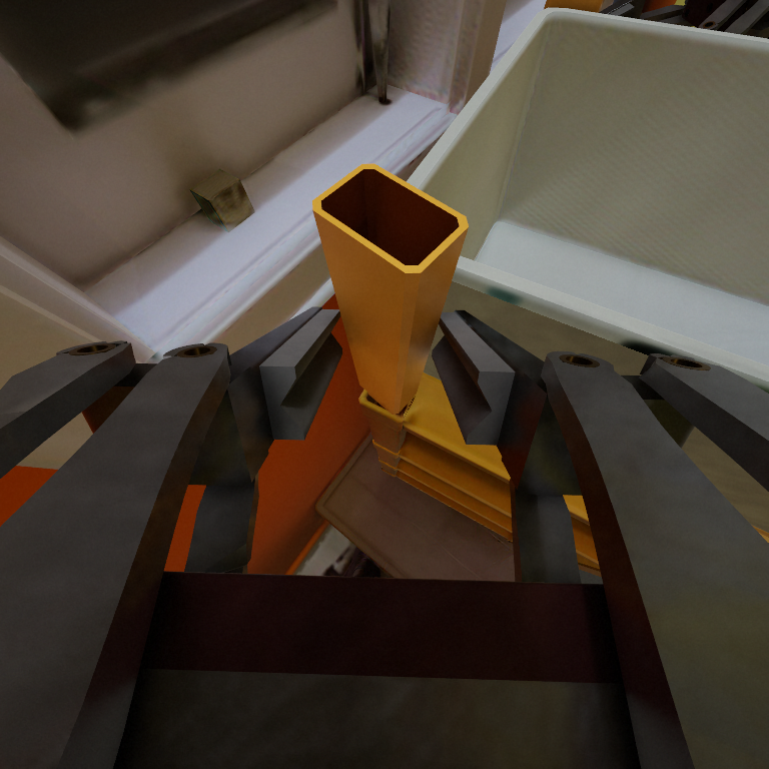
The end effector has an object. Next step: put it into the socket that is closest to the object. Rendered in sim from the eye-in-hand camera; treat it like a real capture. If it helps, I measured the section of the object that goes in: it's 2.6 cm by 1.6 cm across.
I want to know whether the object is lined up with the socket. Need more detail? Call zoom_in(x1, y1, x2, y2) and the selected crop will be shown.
zoom_in(330, 310, 460, 440)
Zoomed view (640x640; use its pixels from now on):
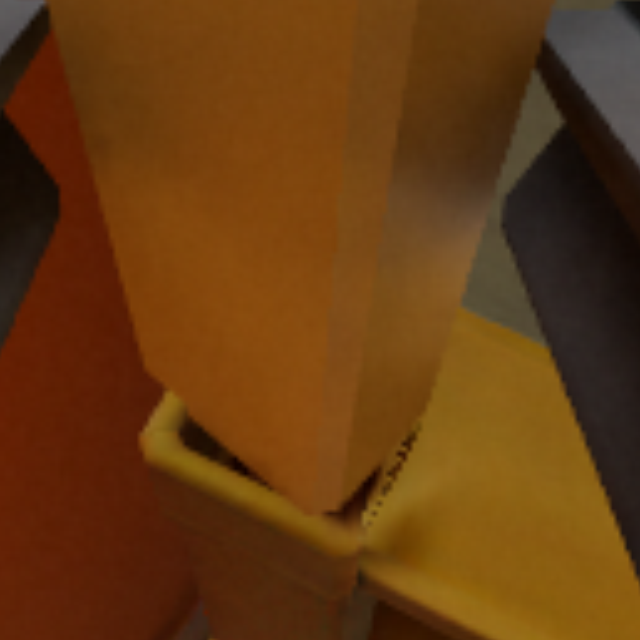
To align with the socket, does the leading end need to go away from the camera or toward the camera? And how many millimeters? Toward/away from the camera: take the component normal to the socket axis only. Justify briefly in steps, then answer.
Leading end at [283, 425], socket at [280, 432]
Gap along the axis ≈ 4.0 mm
Pushed straight in, it lands at [283, 434]
Its miss has a component of 2.3 px toward the camera
Scale that way ≈ 6.4 px/mm
Offset = 2.3 / 6.4 = 0.4 mm
Answer: away, 0.4 mm
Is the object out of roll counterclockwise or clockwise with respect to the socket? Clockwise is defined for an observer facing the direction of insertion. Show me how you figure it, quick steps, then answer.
Across its leading end, its midline runs from [216, 369] to [352, 482]
Matched to the socket, that would run from [204, 385] to [363, 465]
So it's rolled about 13° clockwise
Answer: clockwise
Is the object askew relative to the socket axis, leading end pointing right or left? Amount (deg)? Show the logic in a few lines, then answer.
Leading end at [283, 425]
50 mm back along its center line: [284, 285]
If it were straight, that would be at [279, 268]
The difference has a component of 4.6 px right
At about 9.07 px/mm, that's 4.6 / 9.07 = 0.5 mm
Its upper end leans asin(0.5 / 50) = 1° that way, so its leading end points left
Answer: left, 1°
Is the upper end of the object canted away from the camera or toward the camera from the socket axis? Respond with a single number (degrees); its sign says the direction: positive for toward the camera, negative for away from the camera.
2
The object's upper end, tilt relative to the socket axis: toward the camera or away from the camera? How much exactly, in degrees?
toward, 2°
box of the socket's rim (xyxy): [171, 345, 389, 524]
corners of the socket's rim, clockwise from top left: [227, 345], [389, 424], [336, 524], [171, 440]
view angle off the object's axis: 18°
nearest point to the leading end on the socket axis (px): [280, 422]
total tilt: 3°
